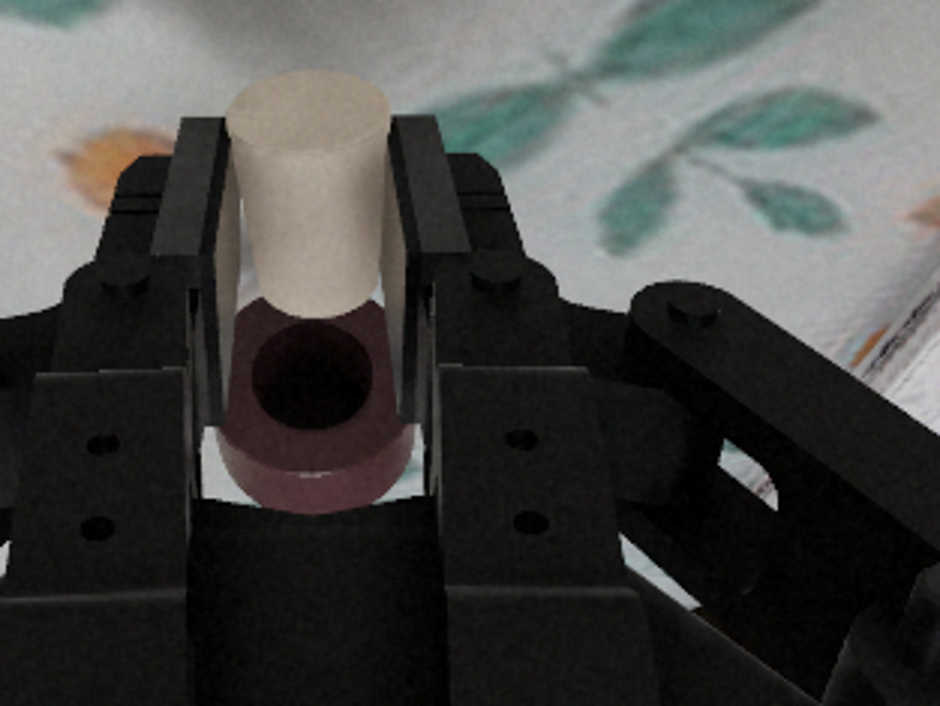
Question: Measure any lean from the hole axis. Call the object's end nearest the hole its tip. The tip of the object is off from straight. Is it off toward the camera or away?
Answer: toward

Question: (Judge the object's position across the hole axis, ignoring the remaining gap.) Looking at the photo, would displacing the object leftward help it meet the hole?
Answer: Yes

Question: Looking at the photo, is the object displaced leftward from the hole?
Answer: No

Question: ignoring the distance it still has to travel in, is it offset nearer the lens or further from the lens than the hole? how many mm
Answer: nearer the lens, 4.5 mm

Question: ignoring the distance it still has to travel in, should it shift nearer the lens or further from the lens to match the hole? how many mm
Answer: further from the lens, 4.5 mm
